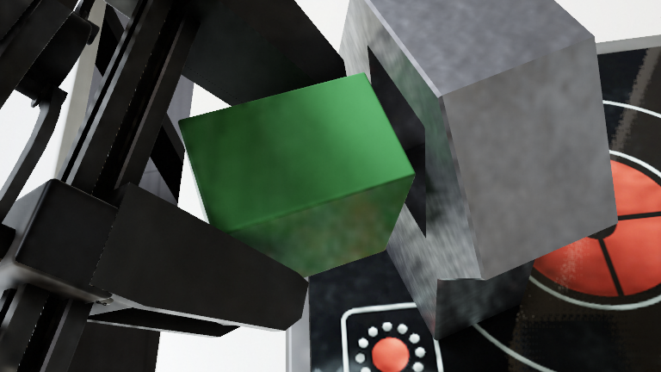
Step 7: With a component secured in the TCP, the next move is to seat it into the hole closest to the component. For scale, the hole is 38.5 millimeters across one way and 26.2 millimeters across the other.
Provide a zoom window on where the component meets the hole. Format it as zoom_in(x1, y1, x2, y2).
zoom_in(190, 0, 530, 340)
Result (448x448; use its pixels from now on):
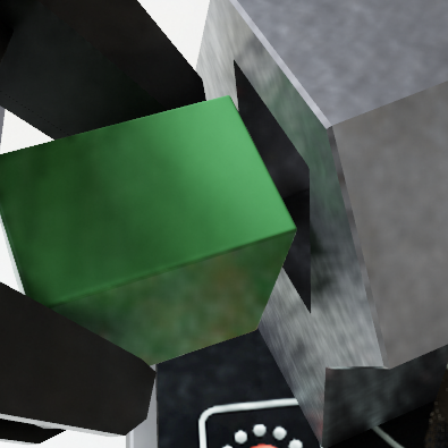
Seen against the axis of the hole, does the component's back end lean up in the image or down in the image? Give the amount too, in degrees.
5° up
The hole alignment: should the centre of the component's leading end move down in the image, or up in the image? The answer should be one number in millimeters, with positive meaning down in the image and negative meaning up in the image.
-2.6
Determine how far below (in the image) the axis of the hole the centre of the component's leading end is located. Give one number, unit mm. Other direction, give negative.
2.6
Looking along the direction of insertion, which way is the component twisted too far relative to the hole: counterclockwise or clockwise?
clockwise
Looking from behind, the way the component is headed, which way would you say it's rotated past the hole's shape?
Clockwise.
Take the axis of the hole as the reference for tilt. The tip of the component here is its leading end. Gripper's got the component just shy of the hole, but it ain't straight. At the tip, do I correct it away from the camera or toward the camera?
Toward
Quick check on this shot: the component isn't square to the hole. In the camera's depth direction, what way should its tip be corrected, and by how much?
Toward the camera, 6°
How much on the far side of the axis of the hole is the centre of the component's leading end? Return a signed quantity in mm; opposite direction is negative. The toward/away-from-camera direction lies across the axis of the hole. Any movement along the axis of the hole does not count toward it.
3.0
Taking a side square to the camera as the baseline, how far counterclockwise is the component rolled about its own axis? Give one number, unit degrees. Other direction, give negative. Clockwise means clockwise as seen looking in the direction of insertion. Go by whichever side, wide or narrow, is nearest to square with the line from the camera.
26
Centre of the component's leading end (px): (245, 221)
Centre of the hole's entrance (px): (274, 193)
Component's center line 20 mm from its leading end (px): (133, 255)
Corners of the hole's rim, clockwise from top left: (232, 57), (309, 167), (310, 314), (249, 211)
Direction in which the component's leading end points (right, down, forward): [0.93, -0.28, 0.23]
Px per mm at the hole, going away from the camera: 1.5
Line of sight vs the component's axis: 72°
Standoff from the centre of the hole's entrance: 5.7 mm
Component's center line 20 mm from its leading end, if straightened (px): (135, 265)
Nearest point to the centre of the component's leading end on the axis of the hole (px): (242, 206)
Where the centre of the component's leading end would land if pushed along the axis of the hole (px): (275, 209)
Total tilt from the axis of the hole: 8°
